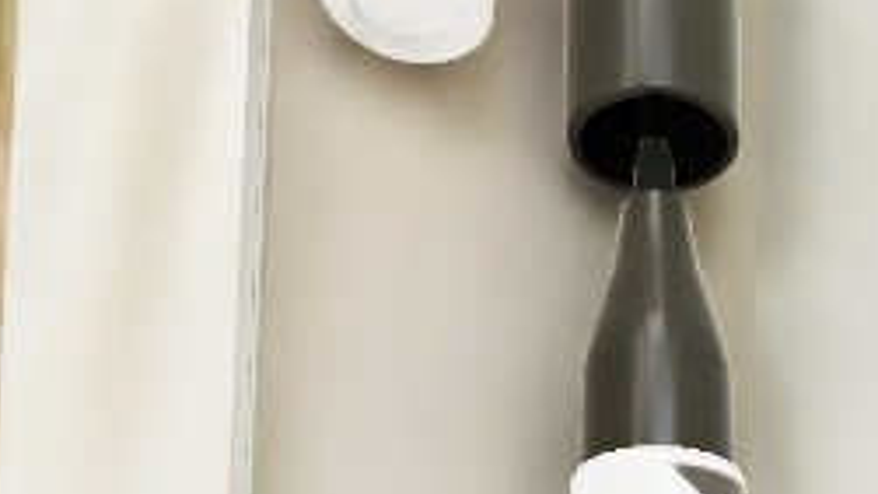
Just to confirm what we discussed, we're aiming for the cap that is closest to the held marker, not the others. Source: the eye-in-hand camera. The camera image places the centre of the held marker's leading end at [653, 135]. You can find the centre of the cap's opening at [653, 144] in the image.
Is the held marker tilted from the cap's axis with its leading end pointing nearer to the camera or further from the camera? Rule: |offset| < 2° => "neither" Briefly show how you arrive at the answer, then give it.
If it were straight, the held marker would be seen about 58° from end-on
It's seen about 57° from end-on
Its rear end leans 58 - 57 = 1° nearer to the camera, so its leading end points further from the camera
Final answer: neither
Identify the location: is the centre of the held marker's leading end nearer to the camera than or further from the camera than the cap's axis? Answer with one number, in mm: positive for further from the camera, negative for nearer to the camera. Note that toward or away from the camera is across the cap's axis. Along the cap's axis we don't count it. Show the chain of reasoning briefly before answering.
Leading end at [653, 135], cap at [653, 144]
Gap along the axis ≈ 0.8 mm
Pushed straight in, it lands at [653, 127]
Its miss has a component of 17.5 px nearer to the camera
Scale that way ≈ 6.18 px/mm
Offset = 17.5 / 6.18 = 2.8 mm
Final answer: -2.8
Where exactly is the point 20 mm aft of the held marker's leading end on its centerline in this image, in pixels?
[656, 335]
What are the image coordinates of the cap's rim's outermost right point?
[728, 145]
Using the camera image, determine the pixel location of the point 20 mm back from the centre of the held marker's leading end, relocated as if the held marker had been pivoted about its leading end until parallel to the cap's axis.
[656, 337]
